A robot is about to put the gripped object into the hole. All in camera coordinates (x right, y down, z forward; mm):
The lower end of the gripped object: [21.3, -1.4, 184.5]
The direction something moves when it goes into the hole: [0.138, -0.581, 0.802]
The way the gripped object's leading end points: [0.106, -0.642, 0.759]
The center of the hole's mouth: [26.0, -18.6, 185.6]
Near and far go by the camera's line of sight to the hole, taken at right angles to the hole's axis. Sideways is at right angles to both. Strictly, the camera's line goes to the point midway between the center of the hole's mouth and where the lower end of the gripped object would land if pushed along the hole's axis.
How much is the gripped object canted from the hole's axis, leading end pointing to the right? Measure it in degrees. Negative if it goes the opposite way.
-2
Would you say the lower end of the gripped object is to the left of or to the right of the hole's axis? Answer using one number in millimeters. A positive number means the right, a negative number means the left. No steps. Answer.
-3.4
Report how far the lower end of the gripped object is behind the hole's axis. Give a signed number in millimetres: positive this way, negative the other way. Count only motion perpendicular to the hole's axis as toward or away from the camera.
13.2
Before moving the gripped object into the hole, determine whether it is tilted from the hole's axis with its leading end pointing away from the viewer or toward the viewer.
Toward
